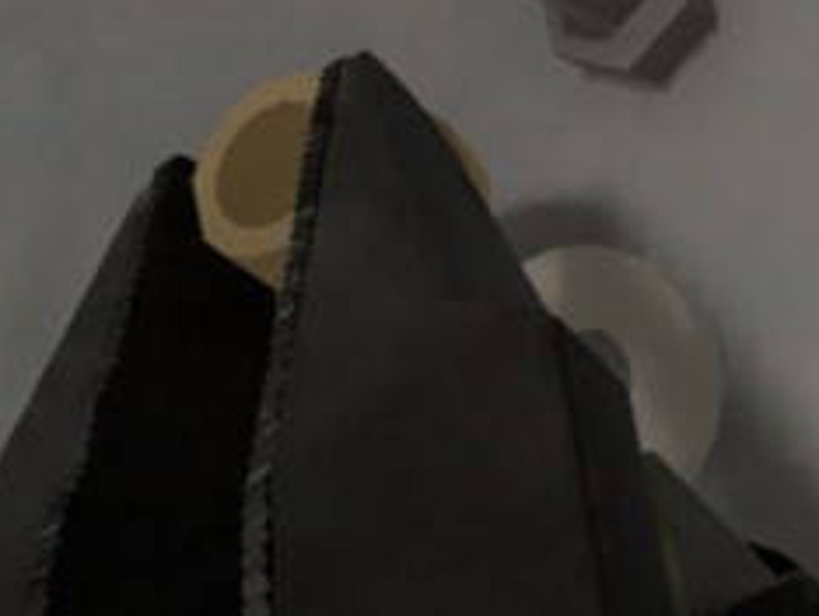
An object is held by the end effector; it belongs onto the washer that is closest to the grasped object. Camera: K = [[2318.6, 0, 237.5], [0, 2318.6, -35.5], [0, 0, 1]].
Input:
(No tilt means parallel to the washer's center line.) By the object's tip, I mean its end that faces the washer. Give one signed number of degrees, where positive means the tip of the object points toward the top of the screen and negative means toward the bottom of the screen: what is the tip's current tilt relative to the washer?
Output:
-13

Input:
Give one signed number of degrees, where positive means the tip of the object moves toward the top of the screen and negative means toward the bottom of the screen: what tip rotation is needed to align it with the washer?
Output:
13

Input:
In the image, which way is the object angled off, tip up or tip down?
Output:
Tip down

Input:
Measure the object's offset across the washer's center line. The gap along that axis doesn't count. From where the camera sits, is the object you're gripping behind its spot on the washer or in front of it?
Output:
Behind

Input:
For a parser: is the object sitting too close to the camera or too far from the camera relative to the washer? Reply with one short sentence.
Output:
It is too far from the camera.

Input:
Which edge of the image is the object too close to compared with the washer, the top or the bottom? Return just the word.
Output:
top

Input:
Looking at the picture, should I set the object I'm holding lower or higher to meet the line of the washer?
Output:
lower

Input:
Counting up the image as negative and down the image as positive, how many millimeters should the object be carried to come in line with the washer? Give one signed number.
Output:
+4 mm

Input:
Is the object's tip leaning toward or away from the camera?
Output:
It's leaning toward the camera.

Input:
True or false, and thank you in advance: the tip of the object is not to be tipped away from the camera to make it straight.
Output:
False
